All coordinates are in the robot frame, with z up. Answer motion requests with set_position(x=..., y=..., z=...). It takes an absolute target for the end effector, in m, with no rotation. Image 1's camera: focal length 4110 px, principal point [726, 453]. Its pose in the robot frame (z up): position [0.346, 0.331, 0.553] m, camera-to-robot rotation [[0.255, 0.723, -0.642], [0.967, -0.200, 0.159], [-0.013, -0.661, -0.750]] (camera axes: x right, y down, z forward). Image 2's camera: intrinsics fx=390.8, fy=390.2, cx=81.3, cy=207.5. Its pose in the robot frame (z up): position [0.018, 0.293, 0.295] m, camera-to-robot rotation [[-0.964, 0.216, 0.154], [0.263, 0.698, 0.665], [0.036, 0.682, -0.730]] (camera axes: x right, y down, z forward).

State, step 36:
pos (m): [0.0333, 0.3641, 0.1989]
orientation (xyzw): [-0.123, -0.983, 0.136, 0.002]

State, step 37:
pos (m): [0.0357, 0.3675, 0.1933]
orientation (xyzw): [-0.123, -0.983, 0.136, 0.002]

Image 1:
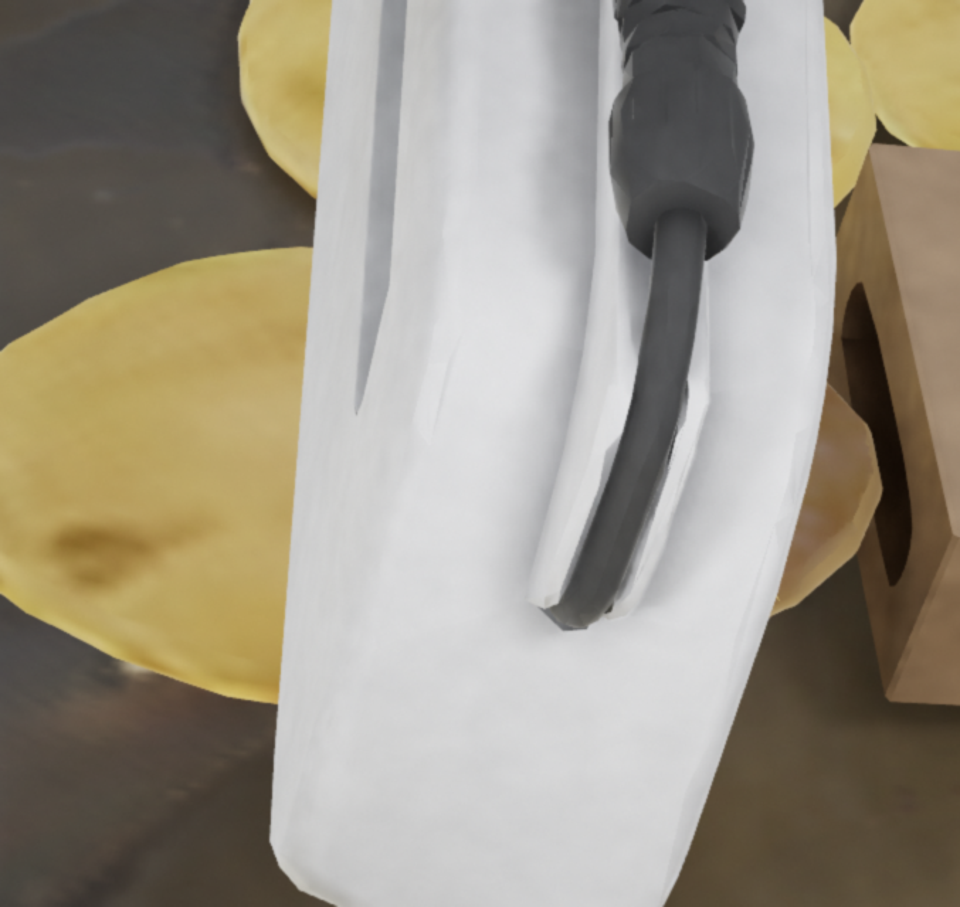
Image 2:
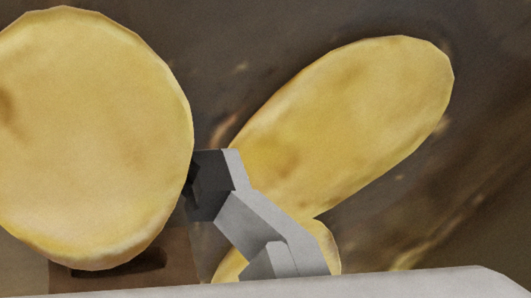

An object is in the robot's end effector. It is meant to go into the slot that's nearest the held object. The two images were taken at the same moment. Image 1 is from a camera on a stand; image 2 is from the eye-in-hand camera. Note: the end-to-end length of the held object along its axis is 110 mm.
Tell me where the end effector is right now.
[0.0357, 0.3675, 0.1933]
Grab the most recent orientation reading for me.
[-0.123, -0.983, 0.136, 0.002]
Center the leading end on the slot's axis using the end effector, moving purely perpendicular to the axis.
set_position(x=0.0287, y=0.3682, z=0.1926)
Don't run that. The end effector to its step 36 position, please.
set_position(x=0.0333, y=0.3641, z=0.1989)
